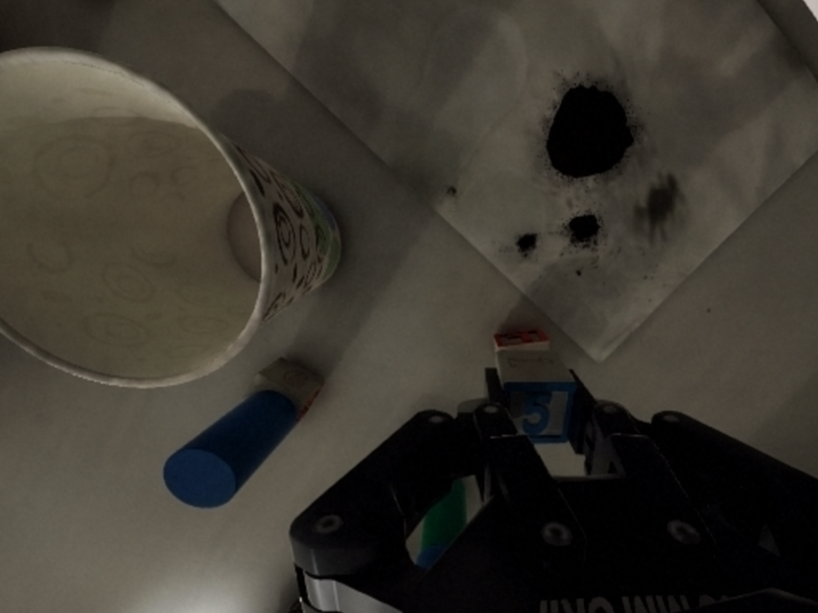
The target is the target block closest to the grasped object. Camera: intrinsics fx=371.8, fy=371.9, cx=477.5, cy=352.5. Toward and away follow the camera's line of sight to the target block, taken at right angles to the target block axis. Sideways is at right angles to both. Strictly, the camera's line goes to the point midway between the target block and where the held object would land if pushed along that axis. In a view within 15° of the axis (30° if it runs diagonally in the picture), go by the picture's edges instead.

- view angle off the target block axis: 22 degrees
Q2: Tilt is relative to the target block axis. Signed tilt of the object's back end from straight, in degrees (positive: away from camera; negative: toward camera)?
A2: +7°
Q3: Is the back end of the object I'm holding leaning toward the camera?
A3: No.
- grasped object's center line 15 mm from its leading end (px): (530, 394)
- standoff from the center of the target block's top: 30 mm
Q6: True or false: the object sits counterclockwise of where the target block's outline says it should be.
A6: False.
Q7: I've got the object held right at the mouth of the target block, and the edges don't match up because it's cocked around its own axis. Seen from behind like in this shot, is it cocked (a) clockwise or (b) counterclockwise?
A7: a
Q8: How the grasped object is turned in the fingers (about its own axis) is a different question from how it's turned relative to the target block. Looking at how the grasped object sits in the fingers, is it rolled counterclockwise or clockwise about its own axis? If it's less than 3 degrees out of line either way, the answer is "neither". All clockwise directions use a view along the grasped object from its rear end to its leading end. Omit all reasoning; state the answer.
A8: neither
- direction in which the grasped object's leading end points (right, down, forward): [-0.05, -0.41, 0.91]
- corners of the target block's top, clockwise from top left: (497, 346), (550, 340), (553, 390), (502, 397)
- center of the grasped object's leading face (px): (524, 378)
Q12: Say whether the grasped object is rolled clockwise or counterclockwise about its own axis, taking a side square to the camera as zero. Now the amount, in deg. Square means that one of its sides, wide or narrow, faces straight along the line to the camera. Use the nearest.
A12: 21 degrees clockwise
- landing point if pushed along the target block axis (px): (516, 359)
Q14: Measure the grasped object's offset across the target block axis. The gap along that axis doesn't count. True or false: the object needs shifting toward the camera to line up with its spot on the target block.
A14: False
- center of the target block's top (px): (526, 369)
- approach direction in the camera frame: [-0.04, -0.30, 0.95]
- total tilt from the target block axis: 7 degrees
